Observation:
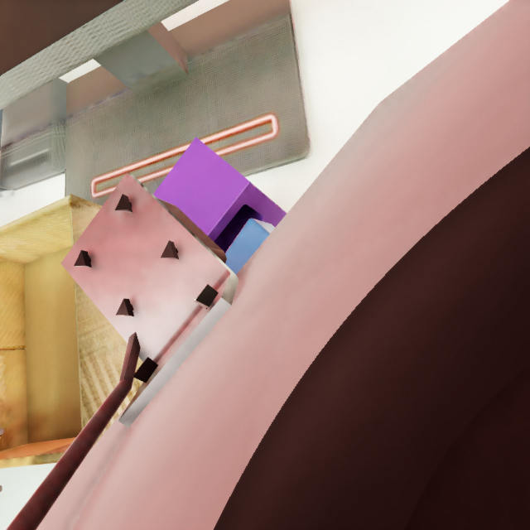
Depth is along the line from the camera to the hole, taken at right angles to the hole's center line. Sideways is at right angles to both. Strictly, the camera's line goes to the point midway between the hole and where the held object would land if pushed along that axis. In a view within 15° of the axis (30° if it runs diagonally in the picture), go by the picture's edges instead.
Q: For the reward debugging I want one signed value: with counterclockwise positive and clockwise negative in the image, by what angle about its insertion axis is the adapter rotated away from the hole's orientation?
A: 8.2°
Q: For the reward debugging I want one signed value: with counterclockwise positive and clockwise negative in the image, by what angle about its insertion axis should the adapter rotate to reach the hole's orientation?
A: -8.2°
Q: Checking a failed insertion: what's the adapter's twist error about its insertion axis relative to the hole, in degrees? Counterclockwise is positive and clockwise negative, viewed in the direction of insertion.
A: 8.2°
